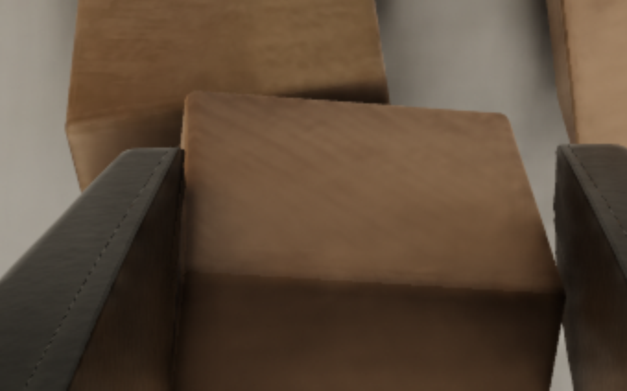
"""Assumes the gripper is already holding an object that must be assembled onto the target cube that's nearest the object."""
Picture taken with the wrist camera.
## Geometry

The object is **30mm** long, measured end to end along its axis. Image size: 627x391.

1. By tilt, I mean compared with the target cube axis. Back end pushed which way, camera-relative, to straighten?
Away from the camera.
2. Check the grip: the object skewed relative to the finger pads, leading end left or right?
left
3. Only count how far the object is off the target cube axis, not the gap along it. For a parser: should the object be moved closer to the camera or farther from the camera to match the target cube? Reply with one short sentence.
It should be moved farther from the camera.
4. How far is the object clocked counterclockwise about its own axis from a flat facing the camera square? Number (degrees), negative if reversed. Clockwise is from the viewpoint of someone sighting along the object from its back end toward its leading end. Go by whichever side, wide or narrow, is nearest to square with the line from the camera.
-12
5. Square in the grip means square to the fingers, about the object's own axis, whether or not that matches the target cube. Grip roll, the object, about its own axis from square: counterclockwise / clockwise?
clockwise
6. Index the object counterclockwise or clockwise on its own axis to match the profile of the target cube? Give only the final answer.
counterclockwise
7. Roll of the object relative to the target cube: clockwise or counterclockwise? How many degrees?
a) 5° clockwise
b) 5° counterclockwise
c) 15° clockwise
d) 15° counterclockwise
c
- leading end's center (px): (330, 241)
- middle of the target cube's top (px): (249, 227)
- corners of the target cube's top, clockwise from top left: (60, 126), (388, 77), (424, 320), (121, 367)
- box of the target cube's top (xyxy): [60, 77, 424, 367]
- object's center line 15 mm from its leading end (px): (341, 334)
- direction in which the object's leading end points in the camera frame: [-0.09, -0.31, 0.95]
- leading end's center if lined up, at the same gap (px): (250, 254)
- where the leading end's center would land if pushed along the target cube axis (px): (328, 214)
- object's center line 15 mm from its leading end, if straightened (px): (341, 358)
